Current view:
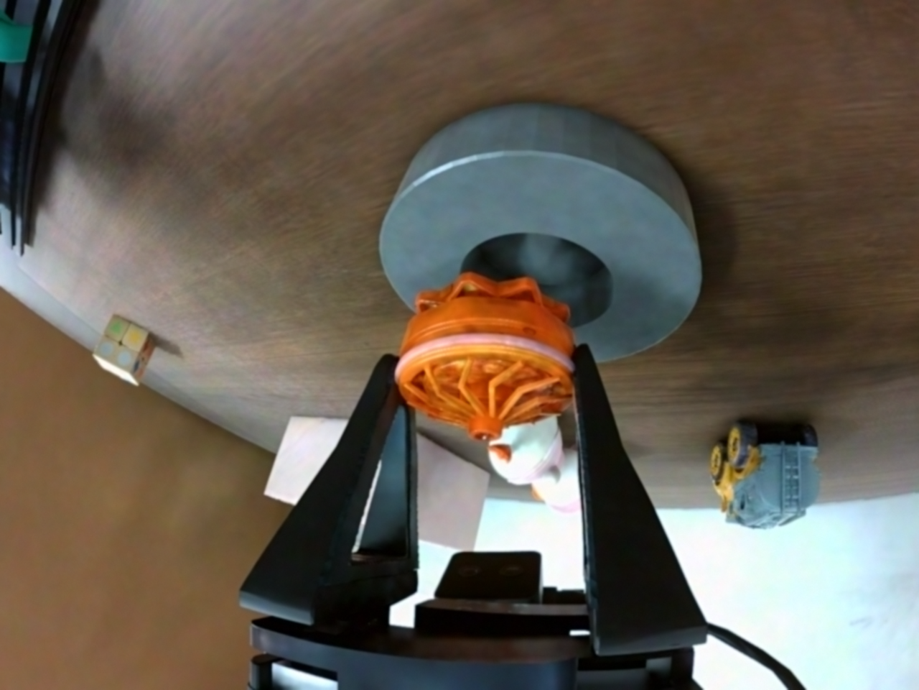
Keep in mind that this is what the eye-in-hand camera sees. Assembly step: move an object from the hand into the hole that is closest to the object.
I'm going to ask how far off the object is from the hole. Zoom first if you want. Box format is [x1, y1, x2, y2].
[340, 140, 700, 500]
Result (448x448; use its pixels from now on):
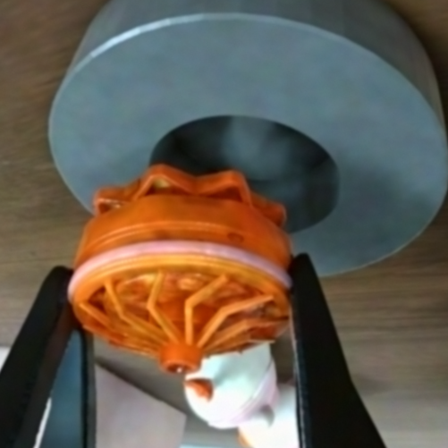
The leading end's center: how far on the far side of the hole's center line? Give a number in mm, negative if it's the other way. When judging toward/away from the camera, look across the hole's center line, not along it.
-4
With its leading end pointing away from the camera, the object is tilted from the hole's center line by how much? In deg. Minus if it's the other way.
3
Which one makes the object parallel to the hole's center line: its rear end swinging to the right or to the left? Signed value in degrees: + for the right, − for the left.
-8
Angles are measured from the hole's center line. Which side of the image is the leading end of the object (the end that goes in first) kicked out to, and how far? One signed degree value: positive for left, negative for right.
8°
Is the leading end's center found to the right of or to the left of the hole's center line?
left
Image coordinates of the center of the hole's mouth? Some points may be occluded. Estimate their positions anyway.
(244, 184)
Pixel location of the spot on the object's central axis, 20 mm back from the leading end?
(183, 301)
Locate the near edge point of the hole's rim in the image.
(259, 117)
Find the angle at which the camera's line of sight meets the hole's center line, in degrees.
53
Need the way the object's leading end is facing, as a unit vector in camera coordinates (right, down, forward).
[0.07, -0.85, 0.51]
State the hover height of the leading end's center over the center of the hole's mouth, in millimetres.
20
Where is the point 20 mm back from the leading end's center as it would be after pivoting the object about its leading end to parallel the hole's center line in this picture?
(170, 301)
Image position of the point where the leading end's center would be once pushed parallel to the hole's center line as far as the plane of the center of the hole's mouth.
(199, 166)
